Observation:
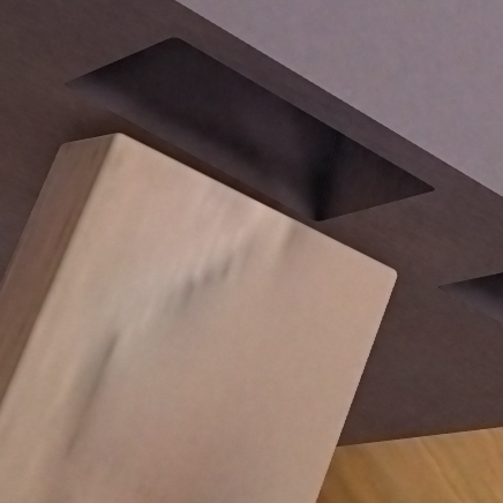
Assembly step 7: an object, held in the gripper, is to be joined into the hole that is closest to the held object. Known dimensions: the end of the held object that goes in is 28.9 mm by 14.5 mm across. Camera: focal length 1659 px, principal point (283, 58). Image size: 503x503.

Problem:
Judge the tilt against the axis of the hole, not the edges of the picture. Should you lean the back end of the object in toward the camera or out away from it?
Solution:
toward
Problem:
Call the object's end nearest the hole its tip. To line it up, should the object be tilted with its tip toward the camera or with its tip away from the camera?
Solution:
Tilt it 11° with its tip away from the camera.
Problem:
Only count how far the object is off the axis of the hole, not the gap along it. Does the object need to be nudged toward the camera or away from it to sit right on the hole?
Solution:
Toward it
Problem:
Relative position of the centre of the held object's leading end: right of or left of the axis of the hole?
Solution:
Left
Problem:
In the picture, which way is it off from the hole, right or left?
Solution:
left
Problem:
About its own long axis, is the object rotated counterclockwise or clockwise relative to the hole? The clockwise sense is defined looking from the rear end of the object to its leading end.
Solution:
Counterclockwise
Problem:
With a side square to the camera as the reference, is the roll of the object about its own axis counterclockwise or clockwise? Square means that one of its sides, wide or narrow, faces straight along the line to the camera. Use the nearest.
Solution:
Clockwise
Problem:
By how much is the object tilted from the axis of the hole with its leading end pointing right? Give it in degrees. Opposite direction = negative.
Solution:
9
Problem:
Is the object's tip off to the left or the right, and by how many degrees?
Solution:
The right, 9°
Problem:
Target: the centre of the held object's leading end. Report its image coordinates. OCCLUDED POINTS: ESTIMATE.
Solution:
(230, 205)
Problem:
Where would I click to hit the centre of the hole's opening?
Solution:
(252, 137)
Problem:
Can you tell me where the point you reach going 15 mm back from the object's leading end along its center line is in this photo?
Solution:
(166, 365)
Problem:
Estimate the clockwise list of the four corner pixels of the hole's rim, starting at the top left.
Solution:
(61, 84), (175, 35), (438, 189), (316, 222)
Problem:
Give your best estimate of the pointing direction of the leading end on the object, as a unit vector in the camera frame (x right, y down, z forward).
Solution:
[0.36, -0.89, 0.29]
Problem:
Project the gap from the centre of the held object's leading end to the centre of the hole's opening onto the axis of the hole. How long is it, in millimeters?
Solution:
6.0 mm
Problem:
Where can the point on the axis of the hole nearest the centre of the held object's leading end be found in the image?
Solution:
(238, 198)
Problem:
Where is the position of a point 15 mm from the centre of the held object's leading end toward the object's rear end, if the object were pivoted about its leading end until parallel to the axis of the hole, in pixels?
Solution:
(193, 366)
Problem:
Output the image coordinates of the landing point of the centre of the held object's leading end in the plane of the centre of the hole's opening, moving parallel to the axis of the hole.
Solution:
(243, 144)
